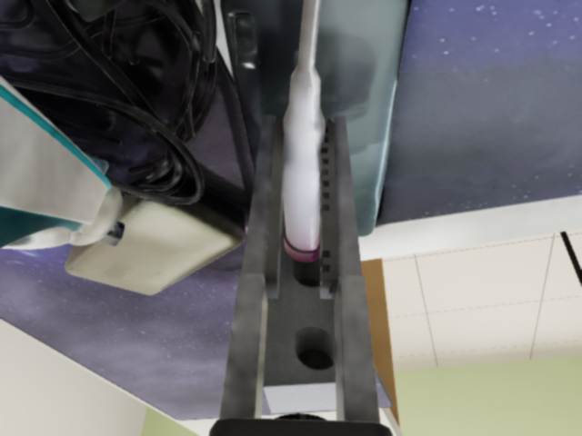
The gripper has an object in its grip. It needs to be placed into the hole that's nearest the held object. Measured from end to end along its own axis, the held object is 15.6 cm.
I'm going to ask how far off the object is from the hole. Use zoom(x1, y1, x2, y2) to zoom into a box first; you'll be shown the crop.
zoom(200, 140, 400, 340)
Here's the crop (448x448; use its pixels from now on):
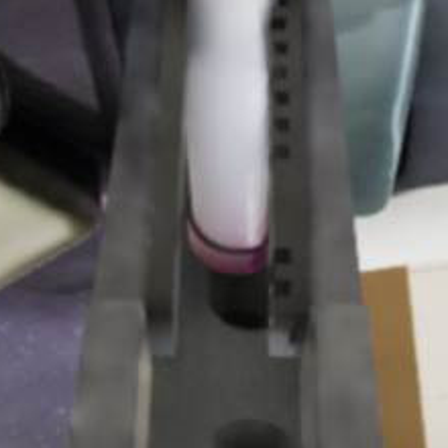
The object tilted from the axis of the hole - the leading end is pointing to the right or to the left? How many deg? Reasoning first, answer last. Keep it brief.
Leading end at (229, 240)
50 mm back along its center line: (237, 32)
If it were straight, that would be at (214, 37)
The difference has a component of 22.6 px to the right
At about 7.1 px/mm, that's 22.6 / 7.1 = 3.2 mm
Its rear end leans asin(3.2 / 50) = 4° that way, so its leading end points to the left
Answer: left, 4°
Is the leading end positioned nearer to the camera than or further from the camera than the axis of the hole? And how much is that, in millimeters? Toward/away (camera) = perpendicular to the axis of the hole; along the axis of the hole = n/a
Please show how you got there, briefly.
Leading end at (229, 240), hole at (245, 290)
Gap along the axis ≈ 14.2 mm
Pushed straight in, it lands at (232, 283)
Its miss has a component of 8.0 px further from the camera
Scale that way ≈ 4.53 px/mm
Offset = 8.0 / 4.53 = 1.8 mm
Answer: further, 1.8 mm
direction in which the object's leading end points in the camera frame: [0.00, 0.63, 0.77]
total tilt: 4°
